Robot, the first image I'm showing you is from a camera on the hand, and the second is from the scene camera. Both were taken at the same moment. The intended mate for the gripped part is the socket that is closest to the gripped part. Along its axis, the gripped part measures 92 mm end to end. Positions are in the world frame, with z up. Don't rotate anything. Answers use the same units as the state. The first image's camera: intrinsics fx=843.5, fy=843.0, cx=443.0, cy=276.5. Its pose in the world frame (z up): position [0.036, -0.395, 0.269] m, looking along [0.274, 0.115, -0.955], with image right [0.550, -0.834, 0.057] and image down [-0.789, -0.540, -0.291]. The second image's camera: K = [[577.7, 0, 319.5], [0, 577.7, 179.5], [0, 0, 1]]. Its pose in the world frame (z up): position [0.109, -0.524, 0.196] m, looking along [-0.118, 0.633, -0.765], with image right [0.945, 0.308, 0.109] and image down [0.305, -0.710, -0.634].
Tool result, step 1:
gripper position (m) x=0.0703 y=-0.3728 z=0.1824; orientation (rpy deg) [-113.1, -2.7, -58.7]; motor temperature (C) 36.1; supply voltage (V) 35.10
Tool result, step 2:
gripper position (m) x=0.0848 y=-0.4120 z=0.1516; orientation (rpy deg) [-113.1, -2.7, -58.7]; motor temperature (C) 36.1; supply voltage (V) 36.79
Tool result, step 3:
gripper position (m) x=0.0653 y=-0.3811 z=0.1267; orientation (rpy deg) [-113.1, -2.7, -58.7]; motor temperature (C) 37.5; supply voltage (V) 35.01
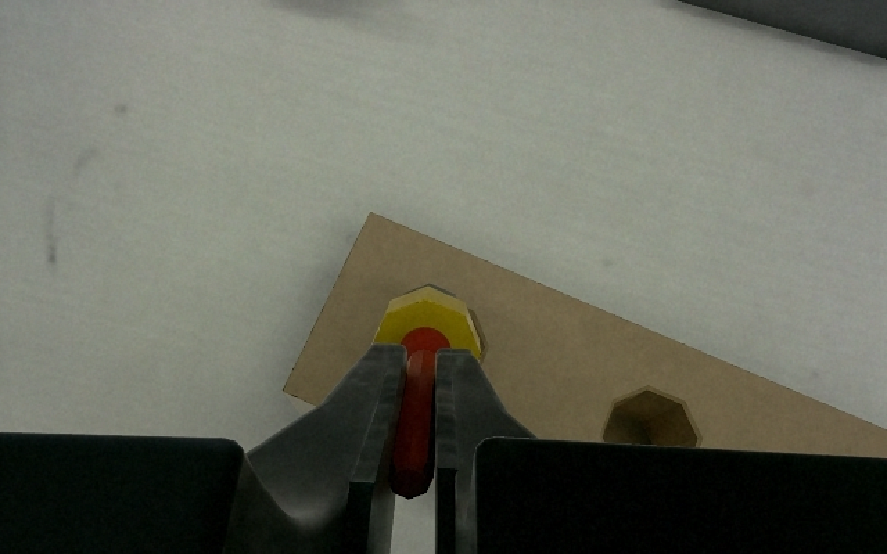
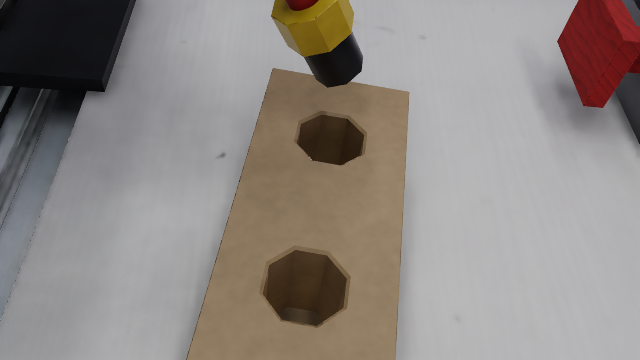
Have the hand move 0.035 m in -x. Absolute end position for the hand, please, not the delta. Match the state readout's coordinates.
x=0.0303 y=-0.3811 z=0.1267
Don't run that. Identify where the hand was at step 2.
x=0.0848 y=-0.4120 z=0.1516
